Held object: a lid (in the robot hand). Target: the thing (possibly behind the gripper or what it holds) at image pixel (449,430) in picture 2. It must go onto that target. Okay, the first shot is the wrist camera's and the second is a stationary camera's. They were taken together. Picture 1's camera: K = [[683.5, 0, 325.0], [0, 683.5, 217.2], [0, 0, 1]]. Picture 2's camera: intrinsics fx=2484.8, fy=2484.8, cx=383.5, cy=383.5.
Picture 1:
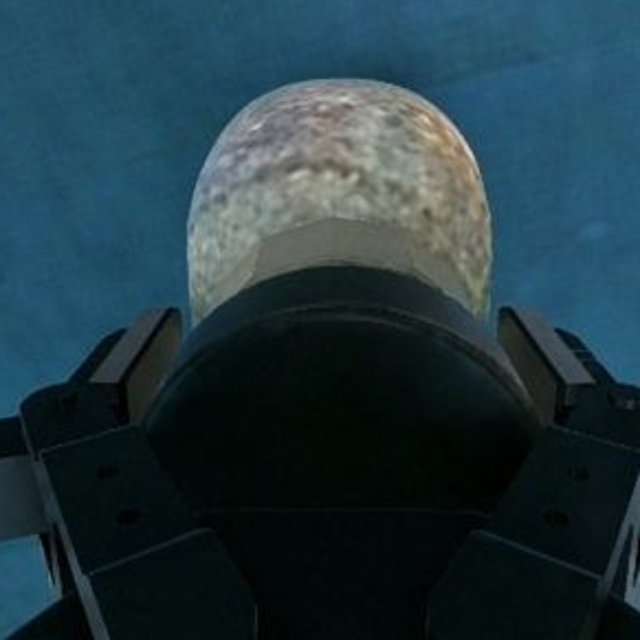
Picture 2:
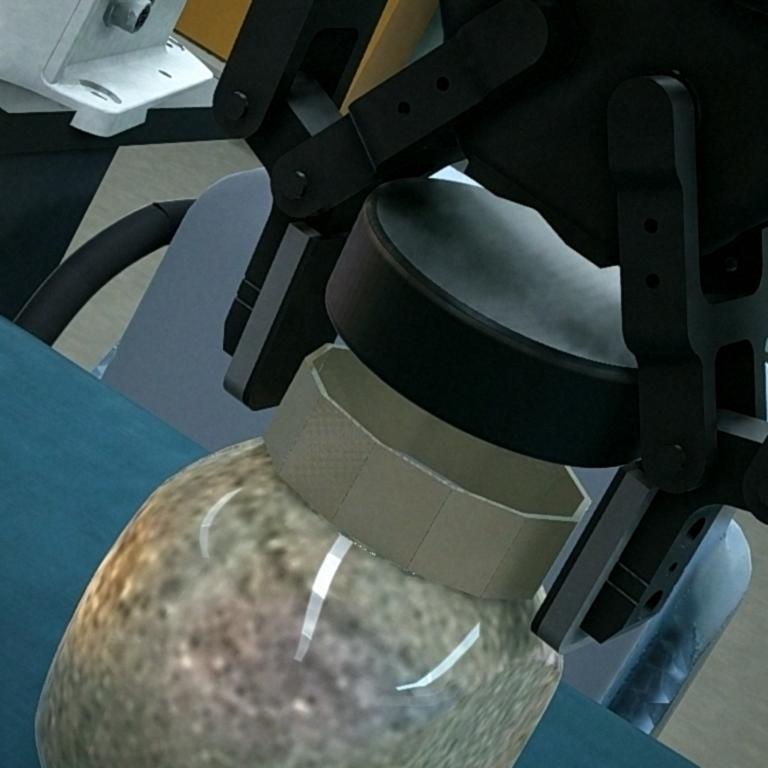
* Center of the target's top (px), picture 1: (341, 386)
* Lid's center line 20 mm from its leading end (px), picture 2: (536, 271)
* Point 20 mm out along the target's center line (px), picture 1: (343, 458)
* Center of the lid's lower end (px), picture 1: (340, 437)
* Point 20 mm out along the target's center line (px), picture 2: (502, 337)
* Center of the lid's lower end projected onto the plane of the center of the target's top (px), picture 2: (452, 431)
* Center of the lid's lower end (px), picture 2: (490, 365)
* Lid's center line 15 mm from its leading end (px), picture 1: (341, 490)
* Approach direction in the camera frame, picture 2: [-0.47, 0.84, 0.28]
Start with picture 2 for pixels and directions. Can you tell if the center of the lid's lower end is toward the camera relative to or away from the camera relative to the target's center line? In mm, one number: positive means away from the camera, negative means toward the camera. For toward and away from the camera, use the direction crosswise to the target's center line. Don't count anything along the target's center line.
0
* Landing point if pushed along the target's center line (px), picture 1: (339, 388)
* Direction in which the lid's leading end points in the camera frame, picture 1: [0.01, -0.24, 0.97]
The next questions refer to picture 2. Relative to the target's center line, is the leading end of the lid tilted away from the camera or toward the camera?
Away
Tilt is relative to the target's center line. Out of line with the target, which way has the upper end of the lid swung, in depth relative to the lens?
Toward the lens
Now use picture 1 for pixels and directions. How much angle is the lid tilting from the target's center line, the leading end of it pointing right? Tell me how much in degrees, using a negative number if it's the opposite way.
0
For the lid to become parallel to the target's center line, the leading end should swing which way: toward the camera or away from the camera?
Toward
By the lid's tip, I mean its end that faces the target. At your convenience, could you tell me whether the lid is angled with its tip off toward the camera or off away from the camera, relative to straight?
Away
